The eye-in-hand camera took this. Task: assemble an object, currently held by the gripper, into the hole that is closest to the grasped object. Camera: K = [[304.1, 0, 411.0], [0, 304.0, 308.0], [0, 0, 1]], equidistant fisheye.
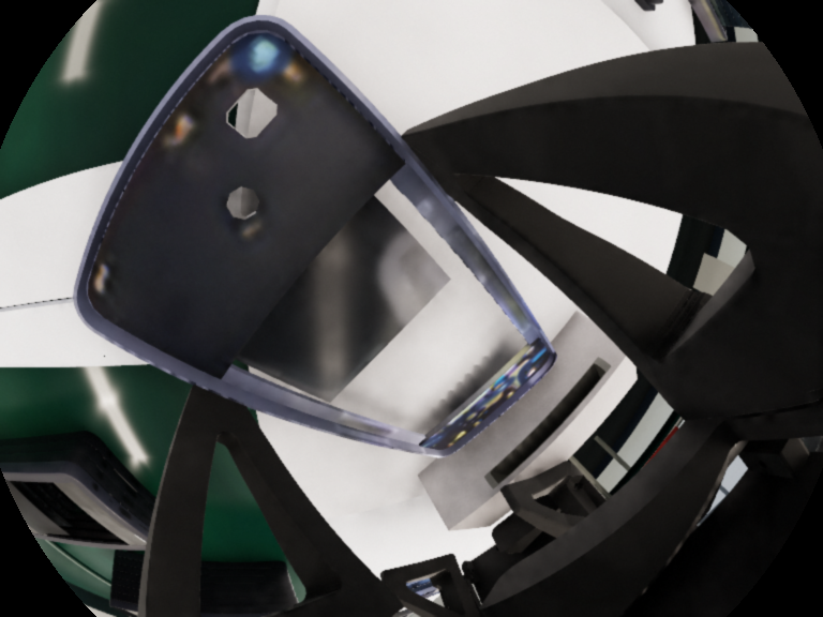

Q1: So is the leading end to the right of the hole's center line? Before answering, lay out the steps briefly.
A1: Leading end at (499, 408), hole at (548, 425)
Gap along the axis ≈ 15.0 mm
Pushed straight in, it lands at (511, 415)
Its miss has a component of 35.4 px left
Scale that way ≈ 1.83 px/mm
Offset = 35.4 / 1.83 = 19.3 mm
Final answer: No
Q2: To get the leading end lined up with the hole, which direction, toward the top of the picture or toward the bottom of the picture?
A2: Down
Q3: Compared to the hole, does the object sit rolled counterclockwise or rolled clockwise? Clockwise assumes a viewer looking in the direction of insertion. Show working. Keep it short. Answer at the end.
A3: Across its leading end, its midline runs from (450, 449) to (550, 361)
Matched to the hole, that would run from (452, 453) to (546, 358)
So it's rolled about 5° clockwise
Final answer: Clockwise
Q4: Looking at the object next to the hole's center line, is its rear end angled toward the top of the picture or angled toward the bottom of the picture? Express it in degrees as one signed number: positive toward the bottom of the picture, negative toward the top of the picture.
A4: 4
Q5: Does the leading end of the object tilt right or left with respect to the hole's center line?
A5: Left
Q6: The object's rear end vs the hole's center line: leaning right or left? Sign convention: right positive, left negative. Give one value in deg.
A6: 3
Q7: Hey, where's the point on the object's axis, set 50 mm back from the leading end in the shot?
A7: (450, 380)
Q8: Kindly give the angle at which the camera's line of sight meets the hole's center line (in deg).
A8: 20°
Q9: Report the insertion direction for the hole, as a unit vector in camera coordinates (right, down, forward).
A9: [0.64, 0.50, 0.58]
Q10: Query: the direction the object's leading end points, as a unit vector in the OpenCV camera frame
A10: [0.60, 0.47, 0.65]
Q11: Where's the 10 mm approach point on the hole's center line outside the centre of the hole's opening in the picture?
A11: (543, 421)
